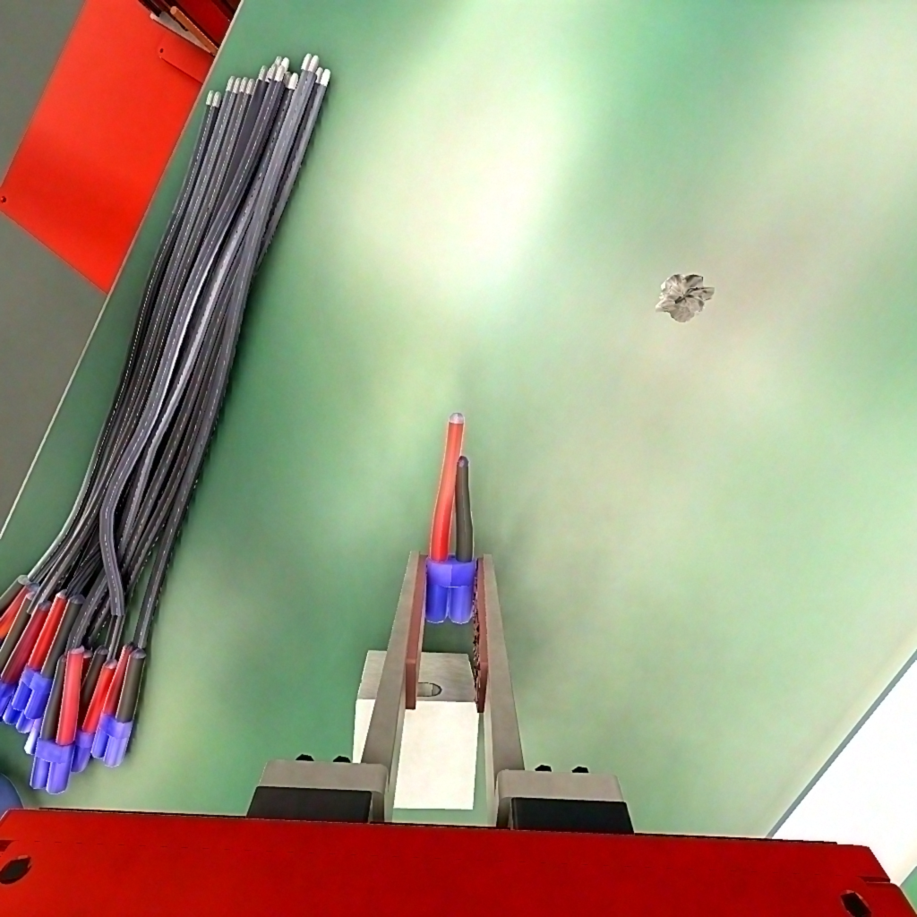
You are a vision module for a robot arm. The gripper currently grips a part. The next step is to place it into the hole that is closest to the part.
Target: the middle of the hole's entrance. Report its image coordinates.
(412, 689)

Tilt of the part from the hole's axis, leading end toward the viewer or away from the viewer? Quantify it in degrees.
away, 15.5°

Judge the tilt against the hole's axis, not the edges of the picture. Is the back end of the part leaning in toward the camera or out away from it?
toward

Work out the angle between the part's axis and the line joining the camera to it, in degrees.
57.0°

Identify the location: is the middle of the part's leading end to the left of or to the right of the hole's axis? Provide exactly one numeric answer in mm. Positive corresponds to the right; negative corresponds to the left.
11.3

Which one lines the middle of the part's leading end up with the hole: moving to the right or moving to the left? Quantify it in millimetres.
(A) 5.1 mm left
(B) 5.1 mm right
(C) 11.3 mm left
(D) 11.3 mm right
C

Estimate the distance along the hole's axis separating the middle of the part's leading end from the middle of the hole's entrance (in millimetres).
24.0 mm

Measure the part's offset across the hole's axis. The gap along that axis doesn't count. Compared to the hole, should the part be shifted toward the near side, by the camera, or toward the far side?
Toward the near side, 8.1 mm.

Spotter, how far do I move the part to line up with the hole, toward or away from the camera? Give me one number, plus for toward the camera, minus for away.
+8.1 mm

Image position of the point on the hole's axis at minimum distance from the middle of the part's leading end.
(416, 622)

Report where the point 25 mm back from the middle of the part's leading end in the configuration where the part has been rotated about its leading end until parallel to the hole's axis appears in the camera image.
(451, 550)

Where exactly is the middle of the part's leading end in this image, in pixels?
(447, 617)
